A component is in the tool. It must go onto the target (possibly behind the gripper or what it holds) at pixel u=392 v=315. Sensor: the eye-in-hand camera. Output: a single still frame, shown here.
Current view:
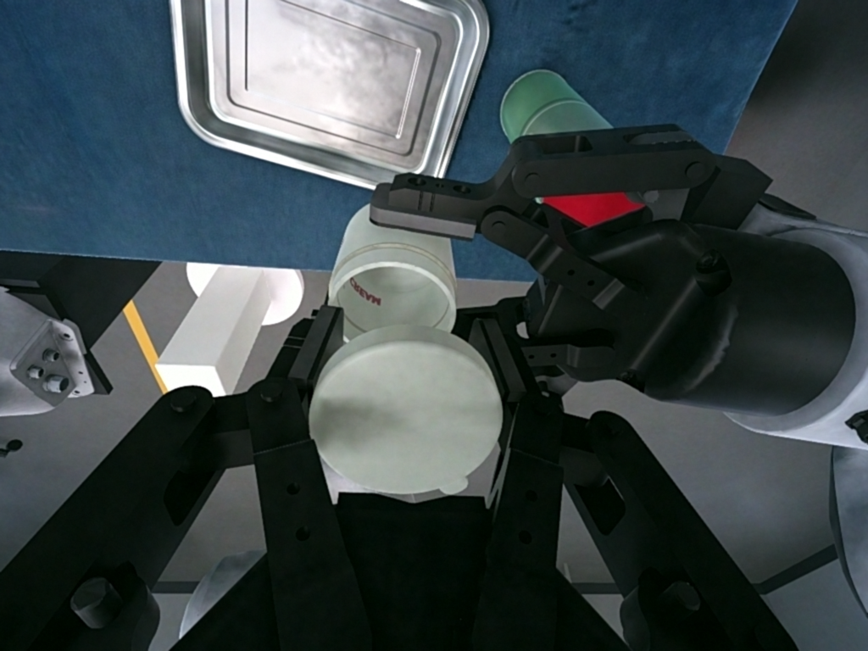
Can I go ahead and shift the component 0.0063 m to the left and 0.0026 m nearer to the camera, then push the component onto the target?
Not yet. Tilt the component's rear end 15° further from the camera, pivoting on its leading end. Then make that move, and push it straight on.
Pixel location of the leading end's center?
[407, 403]
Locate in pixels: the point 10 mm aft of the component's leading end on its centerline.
[407, 426]
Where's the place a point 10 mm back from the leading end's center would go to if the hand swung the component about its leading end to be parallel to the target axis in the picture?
[406, 433]
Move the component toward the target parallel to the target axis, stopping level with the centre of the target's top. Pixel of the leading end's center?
[409, 322]
